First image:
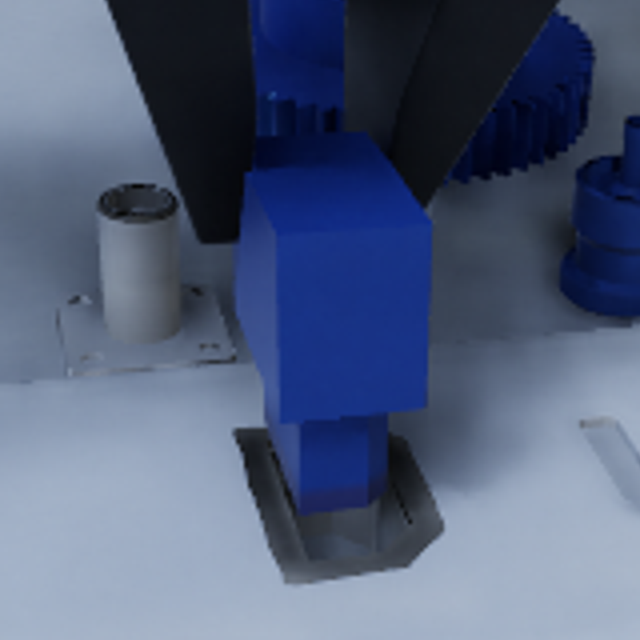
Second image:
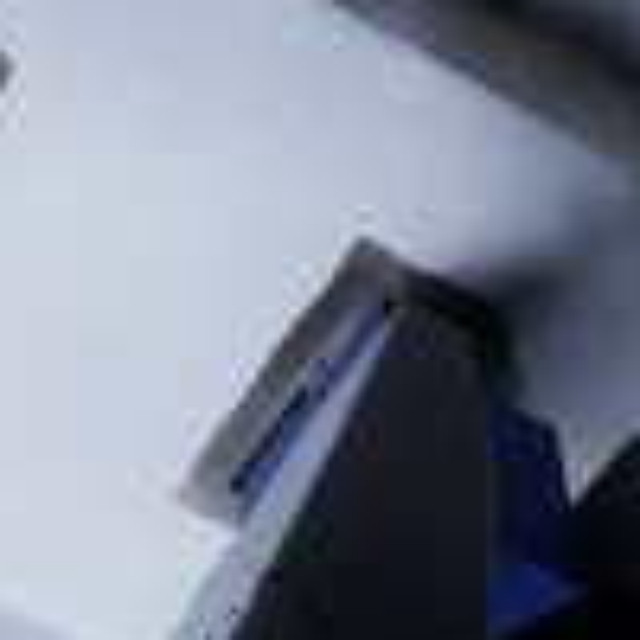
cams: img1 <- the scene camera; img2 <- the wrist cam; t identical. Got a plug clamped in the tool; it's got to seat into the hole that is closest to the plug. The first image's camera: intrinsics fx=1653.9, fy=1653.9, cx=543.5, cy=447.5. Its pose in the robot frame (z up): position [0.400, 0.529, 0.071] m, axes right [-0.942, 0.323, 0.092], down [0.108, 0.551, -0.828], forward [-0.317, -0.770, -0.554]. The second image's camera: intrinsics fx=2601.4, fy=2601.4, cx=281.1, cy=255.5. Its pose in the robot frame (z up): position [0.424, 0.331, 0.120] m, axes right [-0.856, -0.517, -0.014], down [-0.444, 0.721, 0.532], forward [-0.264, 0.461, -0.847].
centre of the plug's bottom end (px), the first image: (325, 460)
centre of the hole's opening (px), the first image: (341, 492)
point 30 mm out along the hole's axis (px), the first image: (350, 183)
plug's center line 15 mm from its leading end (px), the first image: (325, 307)
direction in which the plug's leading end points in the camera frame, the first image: [-0.06, 0.86, 0.50]
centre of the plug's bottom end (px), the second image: (364, 419)
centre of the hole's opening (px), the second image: (364, 422)
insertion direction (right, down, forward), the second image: [0.01, -0.53, 0.85]
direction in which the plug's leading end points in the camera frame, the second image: [-0.01, -0.48, 0.88]
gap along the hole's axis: 2.4 mm
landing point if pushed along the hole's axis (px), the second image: (363, 396)
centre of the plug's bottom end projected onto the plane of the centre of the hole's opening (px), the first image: (325, 483)

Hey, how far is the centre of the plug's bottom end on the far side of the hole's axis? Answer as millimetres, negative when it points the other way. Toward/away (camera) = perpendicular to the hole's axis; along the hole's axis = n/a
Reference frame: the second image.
-2.0

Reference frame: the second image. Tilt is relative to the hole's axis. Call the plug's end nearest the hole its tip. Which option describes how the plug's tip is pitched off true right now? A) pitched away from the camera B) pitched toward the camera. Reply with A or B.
A

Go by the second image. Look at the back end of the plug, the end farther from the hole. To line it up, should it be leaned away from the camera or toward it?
Away

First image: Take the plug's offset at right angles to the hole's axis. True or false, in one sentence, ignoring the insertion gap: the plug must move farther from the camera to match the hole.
False, it must not move farther from the camera.
